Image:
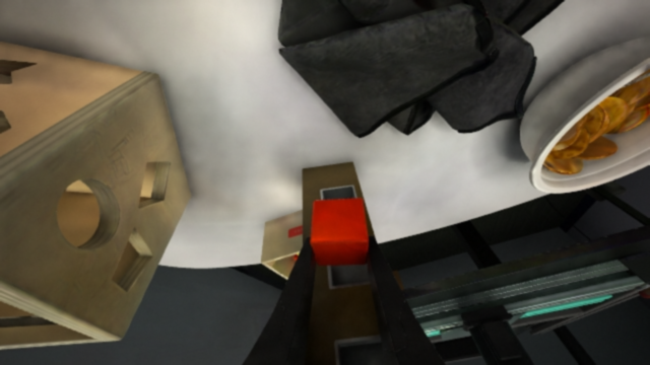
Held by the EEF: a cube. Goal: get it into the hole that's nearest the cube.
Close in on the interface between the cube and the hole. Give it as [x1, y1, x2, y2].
[280, 190, 420, 330]
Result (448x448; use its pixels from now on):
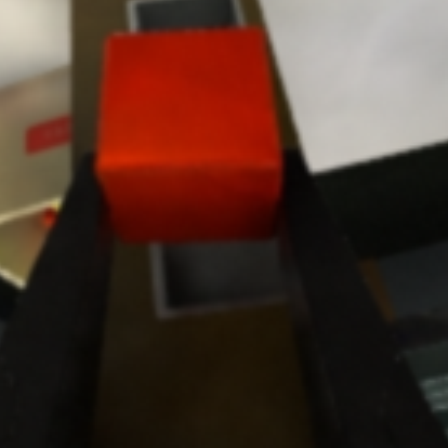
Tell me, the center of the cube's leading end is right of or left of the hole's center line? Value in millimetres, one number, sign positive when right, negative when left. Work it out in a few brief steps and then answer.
Leading end at (194, 173), hole at (223, 233)
Gap along the axis ≈ 30.7 mm
Pushed straight in, it lands at (201, 236)
Its miss has a component of 21.9 px left
Scale that way ≈ 4.25 px/mm
Offset = 21.9 / 4.25 = 5.2 mm
Answer: -5.2
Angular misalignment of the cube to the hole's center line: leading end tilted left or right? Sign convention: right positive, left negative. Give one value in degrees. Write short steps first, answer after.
Leading end at (194, 173)
20 mm back along its center line: (188, 119)
If it were straight, that would be at (188, 119)
The difference has a component of 0.0 px right
At about 5.56 px/mm, that's 0.0 / 5.56 = 0.0 mm
Its back end leans asin(0.0 / 20) = 0° that way
Answer: 0
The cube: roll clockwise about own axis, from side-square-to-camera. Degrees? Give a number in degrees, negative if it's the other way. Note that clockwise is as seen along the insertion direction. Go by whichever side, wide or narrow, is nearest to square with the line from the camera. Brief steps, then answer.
Across its leading end, its midline runs from (121, 175) to (268, 171)
Square to the camera, that would run from (121, 180) to (267, 166)
So it's rolled about 4° clockwise
Answer: +4
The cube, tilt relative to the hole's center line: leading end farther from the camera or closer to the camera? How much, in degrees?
0 degrees
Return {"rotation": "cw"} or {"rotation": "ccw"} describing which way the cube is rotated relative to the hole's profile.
{"rotation": "cw"}
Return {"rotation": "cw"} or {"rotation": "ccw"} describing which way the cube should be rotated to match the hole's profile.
{"rotation": "ccw"}
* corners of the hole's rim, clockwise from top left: (151, 182), (274, 166), (305, 291), (164, 309)
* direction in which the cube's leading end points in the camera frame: [0.11, 0.70, 0.71]
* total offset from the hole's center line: 5.2 mm
